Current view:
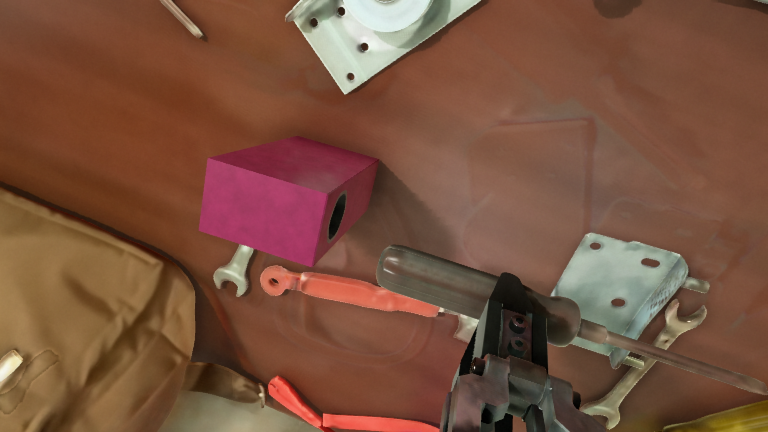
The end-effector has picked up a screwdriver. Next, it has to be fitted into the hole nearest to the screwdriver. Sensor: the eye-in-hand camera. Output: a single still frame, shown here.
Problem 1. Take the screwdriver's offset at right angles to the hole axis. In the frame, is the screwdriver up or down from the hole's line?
It's down from the line in the frame.

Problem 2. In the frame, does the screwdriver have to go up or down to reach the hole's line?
It has to go up in the frame.

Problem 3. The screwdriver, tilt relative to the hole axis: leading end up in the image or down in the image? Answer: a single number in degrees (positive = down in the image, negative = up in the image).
0

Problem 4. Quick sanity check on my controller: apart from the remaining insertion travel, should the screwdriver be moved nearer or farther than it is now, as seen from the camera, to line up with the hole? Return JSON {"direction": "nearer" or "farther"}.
{"direction": "farther"}

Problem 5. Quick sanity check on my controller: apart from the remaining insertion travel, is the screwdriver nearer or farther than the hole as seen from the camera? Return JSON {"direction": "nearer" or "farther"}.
{"direction": "nearer"}
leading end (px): (379, 262)
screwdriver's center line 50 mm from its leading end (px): (492, 299)
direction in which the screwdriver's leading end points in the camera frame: [-0.95, -0.29, 0.14]

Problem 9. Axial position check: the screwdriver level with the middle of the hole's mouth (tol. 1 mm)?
no
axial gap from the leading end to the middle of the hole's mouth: 25.3 mm
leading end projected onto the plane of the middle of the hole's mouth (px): (325, 245)
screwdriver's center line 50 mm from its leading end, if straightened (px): (492, 298)
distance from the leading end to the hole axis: 15.0 mm
